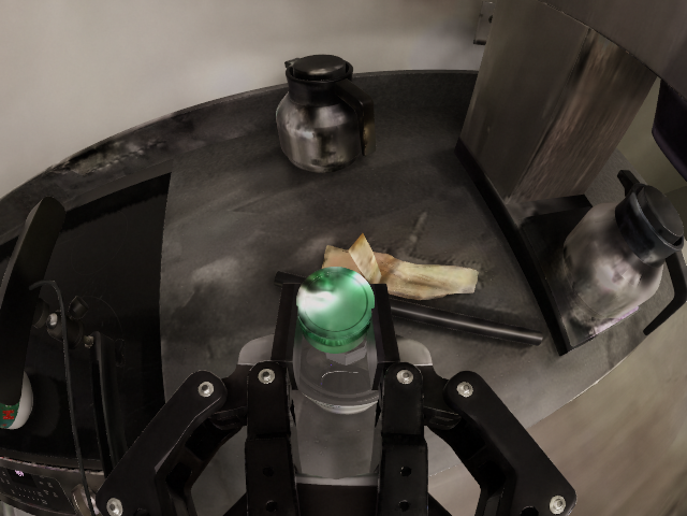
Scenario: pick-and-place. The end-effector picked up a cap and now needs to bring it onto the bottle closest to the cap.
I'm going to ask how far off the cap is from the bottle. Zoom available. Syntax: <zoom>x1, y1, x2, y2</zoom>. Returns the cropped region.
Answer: <zoom>270, 260, 420, 410</zoom>
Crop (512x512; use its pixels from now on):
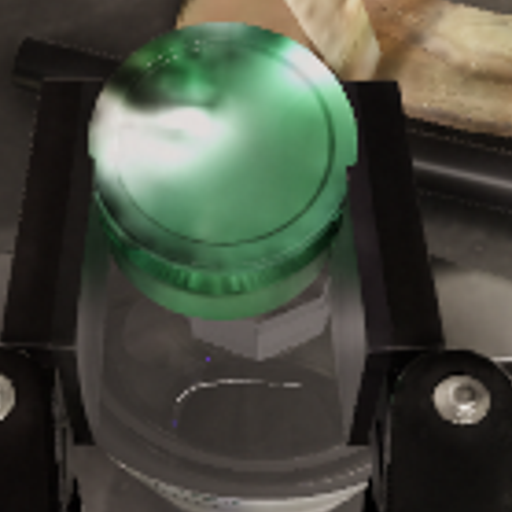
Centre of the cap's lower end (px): (220, 202)
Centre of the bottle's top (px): (256, 240)
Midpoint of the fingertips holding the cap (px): (220, 134)
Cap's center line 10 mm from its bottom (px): (220, 172)
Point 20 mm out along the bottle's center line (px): (257, 186)
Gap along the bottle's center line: 0.007 m
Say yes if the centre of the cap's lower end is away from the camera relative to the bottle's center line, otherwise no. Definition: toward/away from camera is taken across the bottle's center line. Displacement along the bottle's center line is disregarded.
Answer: Yes
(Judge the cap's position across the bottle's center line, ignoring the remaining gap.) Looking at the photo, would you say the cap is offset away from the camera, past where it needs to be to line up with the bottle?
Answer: Yes
